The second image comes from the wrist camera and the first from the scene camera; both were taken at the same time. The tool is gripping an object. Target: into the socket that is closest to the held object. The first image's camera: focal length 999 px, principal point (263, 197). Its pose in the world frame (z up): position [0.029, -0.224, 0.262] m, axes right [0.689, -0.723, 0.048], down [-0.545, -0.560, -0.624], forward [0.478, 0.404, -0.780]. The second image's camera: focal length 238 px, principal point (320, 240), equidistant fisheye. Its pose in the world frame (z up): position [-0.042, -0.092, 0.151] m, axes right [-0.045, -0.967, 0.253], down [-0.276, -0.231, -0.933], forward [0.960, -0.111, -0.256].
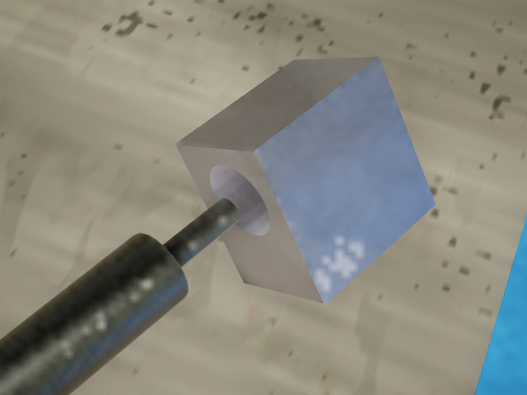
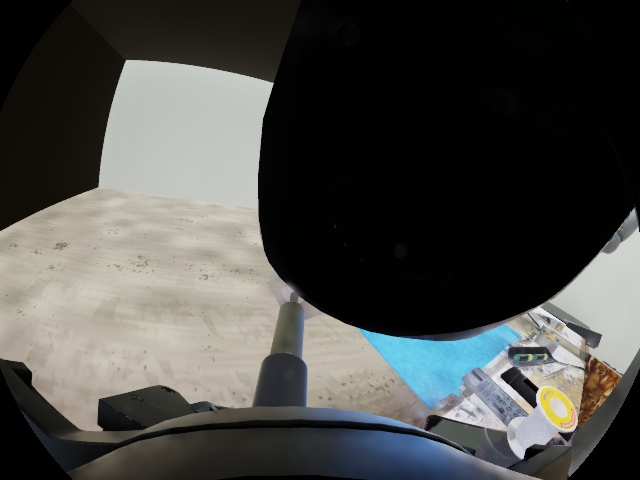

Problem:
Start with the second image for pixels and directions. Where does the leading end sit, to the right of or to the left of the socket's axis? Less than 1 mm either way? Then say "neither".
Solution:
neither
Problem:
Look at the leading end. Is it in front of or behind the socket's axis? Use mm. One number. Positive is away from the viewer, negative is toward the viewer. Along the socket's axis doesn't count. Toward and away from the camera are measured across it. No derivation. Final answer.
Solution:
+0.3
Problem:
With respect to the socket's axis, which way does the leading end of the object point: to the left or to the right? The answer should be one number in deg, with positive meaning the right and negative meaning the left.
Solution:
+1
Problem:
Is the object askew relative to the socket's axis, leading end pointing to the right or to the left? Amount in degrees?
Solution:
1 deg right
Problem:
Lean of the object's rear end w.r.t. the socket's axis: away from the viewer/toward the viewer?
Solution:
away
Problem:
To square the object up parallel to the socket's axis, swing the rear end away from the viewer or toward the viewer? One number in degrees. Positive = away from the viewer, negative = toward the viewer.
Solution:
-3
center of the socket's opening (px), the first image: (239, 200)
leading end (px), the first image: (230, 208)
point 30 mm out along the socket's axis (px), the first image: (161, 261)
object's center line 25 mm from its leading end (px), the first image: (164, 262)
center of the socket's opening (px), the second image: (294, 293)
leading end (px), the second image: (294, 295)
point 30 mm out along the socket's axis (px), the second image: (292, 310)
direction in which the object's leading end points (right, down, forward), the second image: [-0.01, -0.33, 0.94]
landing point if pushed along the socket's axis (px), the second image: (294, 293)
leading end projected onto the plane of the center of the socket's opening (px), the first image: (239, 201)
